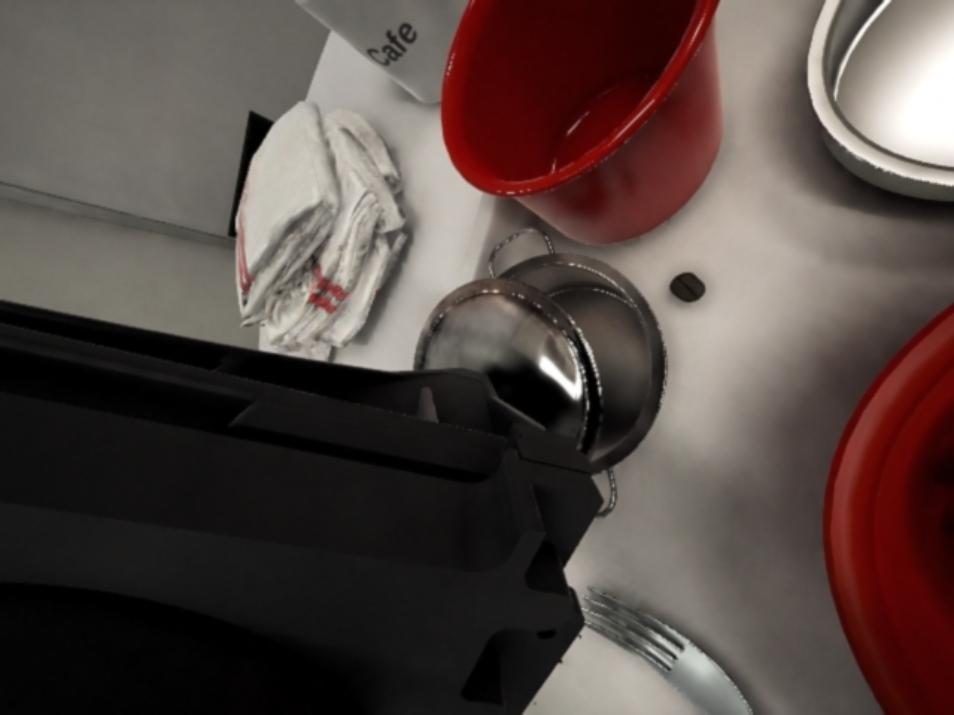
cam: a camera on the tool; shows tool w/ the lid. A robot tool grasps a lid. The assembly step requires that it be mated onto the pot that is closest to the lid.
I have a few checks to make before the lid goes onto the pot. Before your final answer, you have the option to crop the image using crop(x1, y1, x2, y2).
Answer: crop(280, 120, 790, 630)
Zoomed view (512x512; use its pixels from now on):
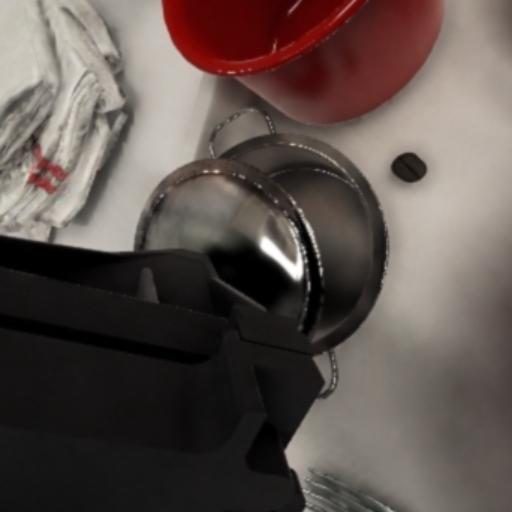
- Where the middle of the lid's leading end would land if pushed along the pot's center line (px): [230, 270]
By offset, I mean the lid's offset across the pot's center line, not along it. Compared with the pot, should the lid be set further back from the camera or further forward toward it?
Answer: Further forward
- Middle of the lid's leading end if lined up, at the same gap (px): [242, 246]
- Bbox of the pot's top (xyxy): [178, 133, 387, 361]
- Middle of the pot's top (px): [260, 246]
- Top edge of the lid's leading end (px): [198, 174]
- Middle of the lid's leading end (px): [211, 272]
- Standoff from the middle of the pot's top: 0.015 m
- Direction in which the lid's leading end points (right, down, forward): [0.60, -0.10, 0.79]
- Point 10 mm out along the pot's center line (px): [249, 246]
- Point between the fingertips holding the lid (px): [185, 273]
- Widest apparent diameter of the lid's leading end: 200 px
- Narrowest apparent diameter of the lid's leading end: 161 px
